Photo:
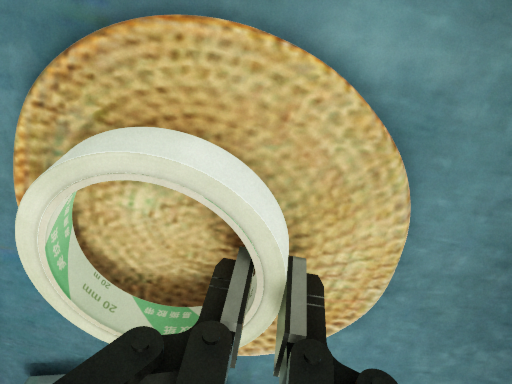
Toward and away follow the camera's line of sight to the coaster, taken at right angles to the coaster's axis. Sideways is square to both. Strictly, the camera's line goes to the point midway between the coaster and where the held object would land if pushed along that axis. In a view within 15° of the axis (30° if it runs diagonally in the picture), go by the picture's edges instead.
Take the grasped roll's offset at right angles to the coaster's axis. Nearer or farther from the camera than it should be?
farther
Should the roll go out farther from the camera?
No
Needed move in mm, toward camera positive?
7.5 mm
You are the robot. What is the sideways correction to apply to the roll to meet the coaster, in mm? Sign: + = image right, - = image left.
+11.1 mm
